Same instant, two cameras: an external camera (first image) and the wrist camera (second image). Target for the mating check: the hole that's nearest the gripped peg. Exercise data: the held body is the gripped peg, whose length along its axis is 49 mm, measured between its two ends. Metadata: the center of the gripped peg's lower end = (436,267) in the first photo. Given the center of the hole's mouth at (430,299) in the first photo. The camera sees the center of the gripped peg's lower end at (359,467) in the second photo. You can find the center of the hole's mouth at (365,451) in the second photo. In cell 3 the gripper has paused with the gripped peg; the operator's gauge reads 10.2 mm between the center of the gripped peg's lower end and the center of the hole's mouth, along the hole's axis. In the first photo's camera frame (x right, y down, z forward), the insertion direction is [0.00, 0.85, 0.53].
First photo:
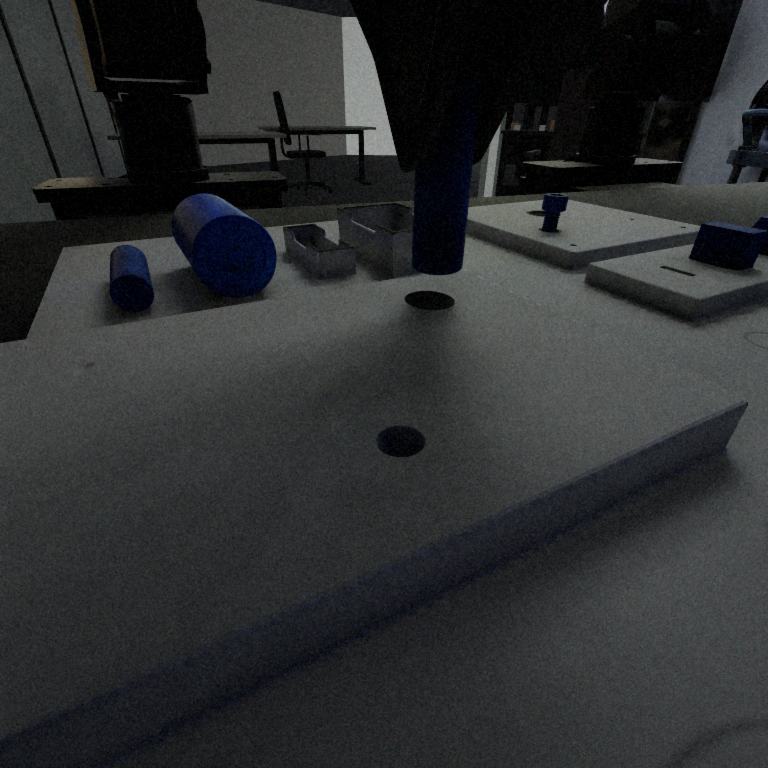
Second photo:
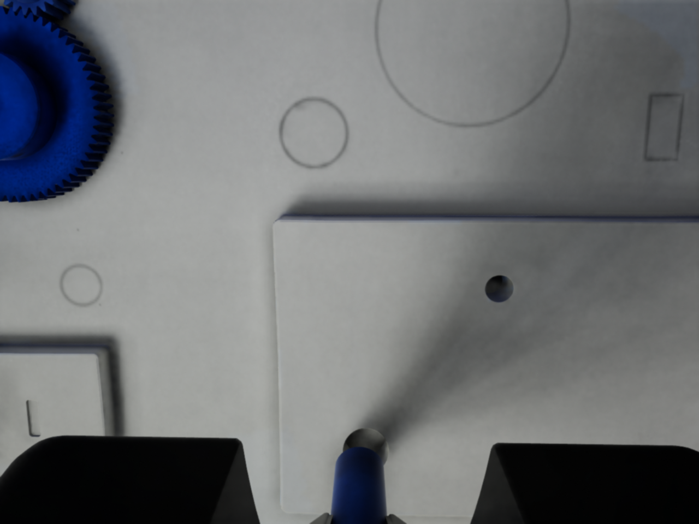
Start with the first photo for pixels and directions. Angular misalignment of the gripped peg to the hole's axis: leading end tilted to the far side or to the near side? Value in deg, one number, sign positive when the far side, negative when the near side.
0

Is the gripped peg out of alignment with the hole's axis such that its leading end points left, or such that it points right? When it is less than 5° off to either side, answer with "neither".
neither

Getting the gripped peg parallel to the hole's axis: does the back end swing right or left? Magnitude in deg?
0°

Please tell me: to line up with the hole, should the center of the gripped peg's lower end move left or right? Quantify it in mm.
1.4 mm left

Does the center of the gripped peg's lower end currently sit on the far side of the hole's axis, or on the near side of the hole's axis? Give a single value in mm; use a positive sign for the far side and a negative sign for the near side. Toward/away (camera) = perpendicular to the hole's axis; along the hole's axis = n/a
+1.2

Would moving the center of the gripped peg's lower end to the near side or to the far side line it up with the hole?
Near side
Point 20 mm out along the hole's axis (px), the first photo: (434,236)
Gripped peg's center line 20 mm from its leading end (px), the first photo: (441,200)
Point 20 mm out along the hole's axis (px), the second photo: (365,484)
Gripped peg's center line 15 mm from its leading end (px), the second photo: (359,494)
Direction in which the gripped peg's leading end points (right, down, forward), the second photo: [0.02, -0.16, 0.99]
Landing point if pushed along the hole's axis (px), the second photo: (359,451)
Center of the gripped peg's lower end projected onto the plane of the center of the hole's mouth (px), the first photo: (434,298)

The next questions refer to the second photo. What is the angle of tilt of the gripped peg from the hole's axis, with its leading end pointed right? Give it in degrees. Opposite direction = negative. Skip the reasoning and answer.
0
